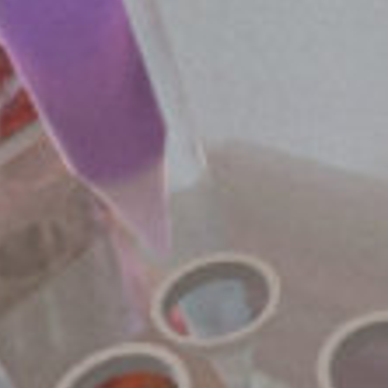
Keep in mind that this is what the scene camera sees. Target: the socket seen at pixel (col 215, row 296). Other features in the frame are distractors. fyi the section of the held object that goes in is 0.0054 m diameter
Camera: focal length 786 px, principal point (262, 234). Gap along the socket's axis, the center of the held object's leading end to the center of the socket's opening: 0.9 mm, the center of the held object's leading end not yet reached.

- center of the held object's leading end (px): (165, 257)
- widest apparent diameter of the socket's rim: 112 px
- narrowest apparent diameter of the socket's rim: 74 px
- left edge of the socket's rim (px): (161, 312)
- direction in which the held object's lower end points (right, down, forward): [0.22, 0.70, 0.68]
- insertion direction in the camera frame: [0.17, 0.77, 0.62]
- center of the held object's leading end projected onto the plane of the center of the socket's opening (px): (167, 263)

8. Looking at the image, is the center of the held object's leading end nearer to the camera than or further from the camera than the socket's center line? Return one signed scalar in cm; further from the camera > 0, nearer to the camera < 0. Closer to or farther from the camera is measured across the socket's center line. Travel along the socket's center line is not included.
0.76

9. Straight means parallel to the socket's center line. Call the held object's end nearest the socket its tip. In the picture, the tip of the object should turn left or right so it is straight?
left

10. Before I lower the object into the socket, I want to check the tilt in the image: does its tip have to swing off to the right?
No

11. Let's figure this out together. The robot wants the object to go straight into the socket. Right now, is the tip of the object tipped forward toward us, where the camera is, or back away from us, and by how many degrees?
Back away from us, 4 degrees.

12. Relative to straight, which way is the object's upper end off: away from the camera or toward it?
Its upper end is off toward the camera.

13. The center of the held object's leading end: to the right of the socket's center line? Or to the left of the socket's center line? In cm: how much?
0.39 cm left

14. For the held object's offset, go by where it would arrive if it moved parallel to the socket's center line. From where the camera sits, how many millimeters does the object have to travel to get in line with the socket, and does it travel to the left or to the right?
3.9 mm, to the right
